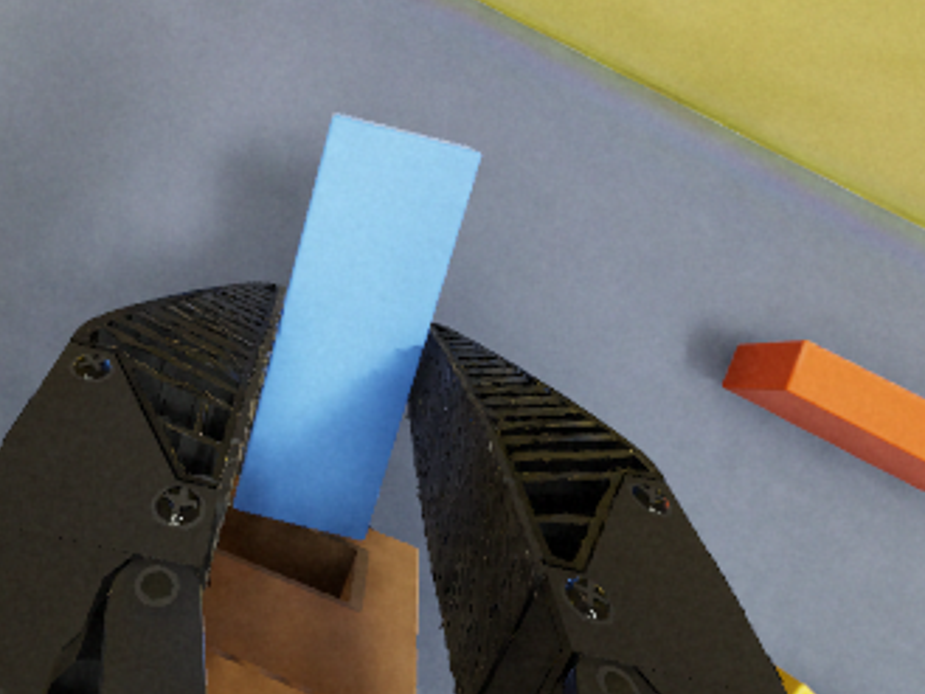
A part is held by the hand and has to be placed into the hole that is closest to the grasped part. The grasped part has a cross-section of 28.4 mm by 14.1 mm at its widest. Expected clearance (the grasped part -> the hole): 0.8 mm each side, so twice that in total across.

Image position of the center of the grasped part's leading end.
(300, 505)
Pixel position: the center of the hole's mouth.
(285, 546)
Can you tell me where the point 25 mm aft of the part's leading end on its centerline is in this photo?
(328, 402)
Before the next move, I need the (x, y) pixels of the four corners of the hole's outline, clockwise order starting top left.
(229, 497), (357, 549), (349, 603), (206, 543)
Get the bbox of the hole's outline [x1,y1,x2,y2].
[206, 497, 357, 603]
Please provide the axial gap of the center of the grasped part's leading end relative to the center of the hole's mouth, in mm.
5.1
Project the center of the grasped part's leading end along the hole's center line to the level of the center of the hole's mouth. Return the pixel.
(293, 525)
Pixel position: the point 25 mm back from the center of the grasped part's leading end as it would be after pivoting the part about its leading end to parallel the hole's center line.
(335, 404)
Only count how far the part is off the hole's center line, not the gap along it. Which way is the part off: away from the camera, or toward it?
away
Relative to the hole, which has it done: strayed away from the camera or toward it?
away
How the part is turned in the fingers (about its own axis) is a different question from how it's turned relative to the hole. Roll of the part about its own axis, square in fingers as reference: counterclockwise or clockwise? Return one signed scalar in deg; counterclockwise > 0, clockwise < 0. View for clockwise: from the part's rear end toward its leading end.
-2
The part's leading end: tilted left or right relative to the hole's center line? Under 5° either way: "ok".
ok
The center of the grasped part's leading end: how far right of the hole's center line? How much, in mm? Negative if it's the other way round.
0.0
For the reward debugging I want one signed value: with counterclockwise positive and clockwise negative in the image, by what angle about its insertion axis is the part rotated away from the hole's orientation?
8°
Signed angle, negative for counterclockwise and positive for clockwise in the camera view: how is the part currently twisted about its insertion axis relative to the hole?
-8°
